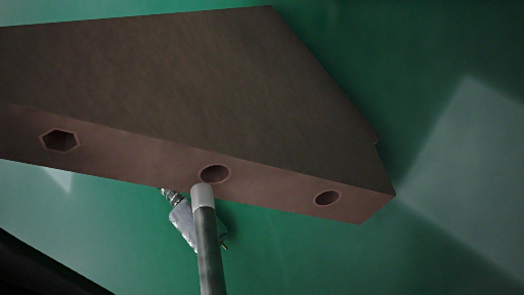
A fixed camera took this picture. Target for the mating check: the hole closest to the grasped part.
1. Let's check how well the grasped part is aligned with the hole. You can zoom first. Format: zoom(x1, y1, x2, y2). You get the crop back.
zoom(120, 110, 250, 240)
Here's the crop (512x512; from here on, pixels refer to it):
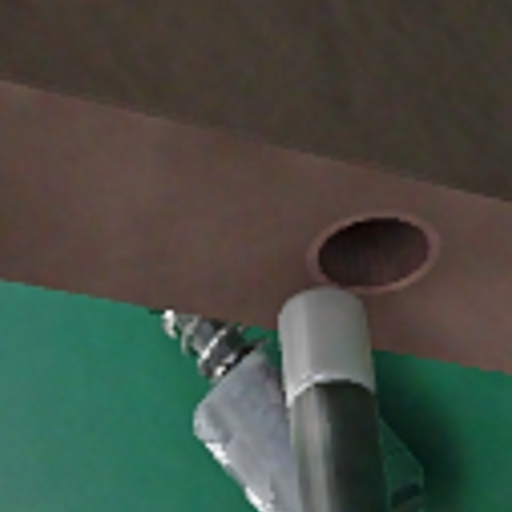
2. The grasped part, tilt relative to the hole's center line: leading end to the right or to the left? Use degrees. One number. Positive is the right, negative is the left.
1
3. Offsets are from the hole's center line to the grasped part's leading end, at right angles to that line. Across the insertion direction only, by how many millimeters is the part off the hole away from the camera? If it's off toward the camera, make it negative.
+3.2 mm
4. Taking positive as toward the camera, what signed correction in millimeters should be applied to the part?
+3.2 mm
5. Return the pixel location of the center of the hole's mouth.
(373, 253)
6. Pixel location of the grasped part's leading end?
(321, 310)
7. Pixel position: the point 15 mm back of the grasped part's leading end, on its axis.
(338, 454)
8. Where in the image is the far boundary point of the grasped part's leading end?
(325, 336)
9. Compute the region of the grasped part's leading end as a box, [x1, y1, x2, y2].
[278, 282, 363, 337]
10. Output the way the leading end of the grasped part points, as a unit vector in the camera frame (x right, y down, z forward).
[-0.18, -0.72, 0.68]
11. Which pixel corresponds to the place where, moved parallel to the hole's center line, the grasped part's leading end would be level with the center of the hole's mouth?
(317, 285)
